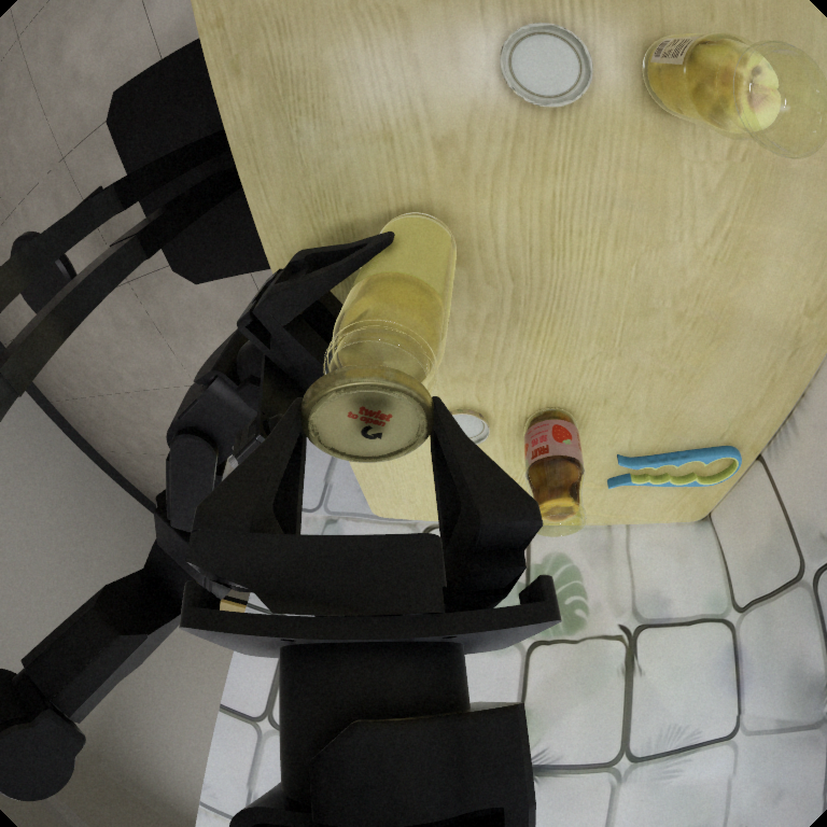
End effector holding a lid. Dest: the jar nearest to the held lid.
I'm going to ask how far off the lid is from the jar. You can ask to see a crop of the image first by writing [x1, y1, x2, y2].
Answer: [240, 260, 470, 490]
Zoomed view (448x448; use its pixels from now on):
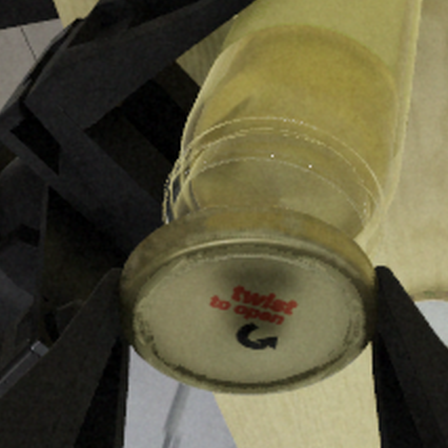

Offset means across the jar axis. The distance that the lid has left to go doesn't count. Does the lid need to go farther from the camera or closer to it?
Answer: Closer to the camera, by 2.5 mm.

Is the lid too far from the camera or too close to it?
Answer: Too far from the camera, by 2.5 mm.

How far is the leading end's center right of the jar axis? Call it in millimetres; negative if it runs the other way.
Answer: -0.3

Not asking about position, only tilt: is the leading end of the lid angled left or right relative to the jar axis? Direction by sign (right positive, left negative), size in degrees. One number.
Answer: -11

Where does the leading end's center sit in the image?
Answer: (249, 297)

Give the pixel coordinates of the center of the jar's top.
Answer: (267, 237)

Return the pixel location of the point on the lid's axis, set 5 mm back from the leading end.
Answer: (248, 315)

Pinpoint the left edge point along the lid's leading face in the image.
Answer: (120, 281)

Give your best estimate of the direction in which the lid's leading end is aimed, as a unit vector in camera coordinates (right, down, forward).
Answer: [-0.07, -0.76, 0.64]

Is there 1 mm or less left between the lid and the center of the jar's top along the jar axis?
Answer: No

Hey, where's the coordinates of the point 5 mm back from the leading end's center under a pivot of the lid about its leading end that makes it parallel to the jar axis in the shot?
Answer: (244, 315)

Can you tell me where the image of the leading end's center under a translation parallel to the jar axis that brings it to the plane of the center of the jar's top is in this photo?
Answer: (264, 244)

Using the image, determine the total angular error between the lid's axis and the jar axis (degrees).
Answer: 12
